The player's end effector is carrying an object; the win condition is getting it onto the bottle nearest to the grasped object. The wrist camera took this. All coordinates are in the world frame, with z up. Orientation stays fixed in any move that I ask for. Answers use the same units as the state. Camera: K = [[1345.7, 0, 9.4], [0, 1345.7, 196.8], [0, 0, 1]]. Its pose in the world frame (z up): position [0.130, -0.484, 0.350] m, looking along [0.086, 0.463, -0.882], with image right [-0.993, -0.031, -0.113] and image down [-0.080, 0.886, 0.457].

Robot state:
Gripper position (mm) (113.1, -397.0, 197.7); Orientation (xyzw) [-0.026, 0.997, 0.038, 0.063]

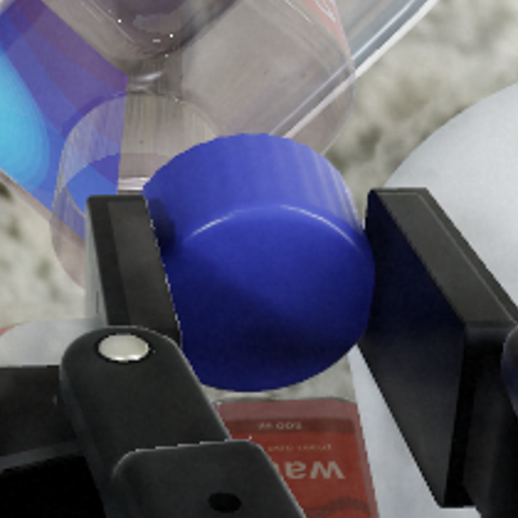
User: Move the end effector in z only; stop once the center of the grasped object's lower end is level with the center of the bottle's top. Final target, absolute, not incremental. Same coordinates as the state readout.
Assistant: (113.1, -397.0, 187.4)
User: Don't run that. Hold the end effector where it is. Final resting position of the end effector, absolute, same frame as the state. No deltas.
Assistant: (113.1, -397.0, 197.7)
